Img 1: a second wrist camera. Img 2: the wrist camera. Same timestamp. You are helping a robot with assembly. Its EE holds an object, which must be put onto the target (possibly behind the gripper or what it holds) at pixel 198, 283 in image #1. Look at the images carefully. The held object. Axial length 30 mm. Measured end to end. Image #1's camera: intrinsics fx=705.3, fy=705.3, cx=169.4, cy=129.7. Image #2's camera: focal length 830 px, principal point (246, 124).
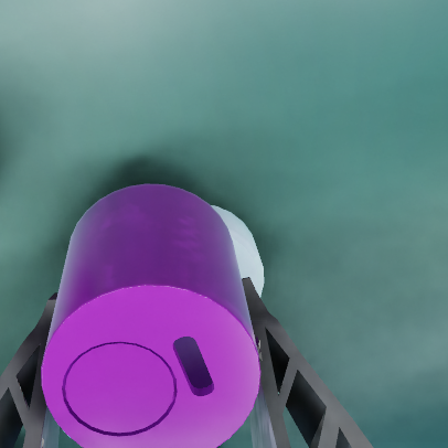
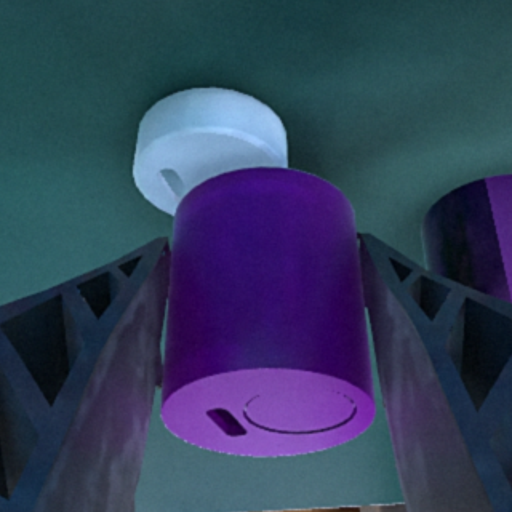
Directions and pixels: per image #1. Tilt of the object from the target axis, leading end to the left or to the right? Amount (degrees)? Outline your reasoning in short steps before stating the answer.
Leading end at (151, 259)
30 mm back along its center line: (151, 380)
If it were straight, that would be at (157, 381)
The difference has a component of 5.9 px to the left
At about 8.05 px/mm, that's 5.9 / 8.05 = 0.7 mm
Its rear end leans asin(0.7 / 30) = 1° that way, so its leading end points to the right
So: 1 degree right

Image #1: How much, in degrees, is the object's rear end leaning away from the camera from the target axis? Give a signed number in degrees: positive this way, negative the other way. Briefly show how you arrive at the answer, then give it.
Leading end at (151, 259)
30 mm back along its center line: (151, 380)
If it were straight, that would be at (157, 381)
The difference has a component of 2.0 px nearer to the camera
At about 6.61 px/mm, that's 2.0 / 6.61 = 0.3 mm
Its rear end leans asin(0.3 / 30) = 1° that way, so its leading end points further from the camera
So: -1

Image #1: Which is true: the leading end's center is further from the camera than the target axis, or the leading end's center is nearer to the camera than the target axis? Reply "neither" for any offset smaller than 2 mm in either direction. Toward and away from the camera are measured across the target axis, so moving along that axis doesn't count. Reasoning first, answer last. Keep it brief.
Image #1: leading end at (151, 259), target at (198, 283)
Image #2: leading end at (264, 222), target at (210, 179)
Let g be the gap along the axis, d the offset away from image #1's camera, and s the offset to the right in image #1
s ≈ -7.4 mm
In image #1 it looks -5.0 mm out along the axis: 0.53 g + 0.84 d + 0.05 s = -5.0
In image #2 it looks 6.0 mm out along the axis: 0.78 g - 0.61 d + 0.11 s = 6.0
Solving: g = 3.0 mm, d = -7.4 mm
So: nearer
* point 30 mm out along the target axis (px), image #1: (218, 405)
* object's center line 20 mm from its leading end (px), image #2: (266, 344)
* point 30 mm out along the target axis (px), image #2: (197, 369)
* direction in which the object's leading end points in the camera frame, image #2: [0.00, -0.74, 0.67]
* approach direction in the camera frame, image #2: [0.02, -0.74, 0.68]
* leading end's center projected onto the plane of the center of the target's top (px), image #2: (264, 207)
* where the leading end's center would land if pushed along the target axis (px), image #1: (150, 250)
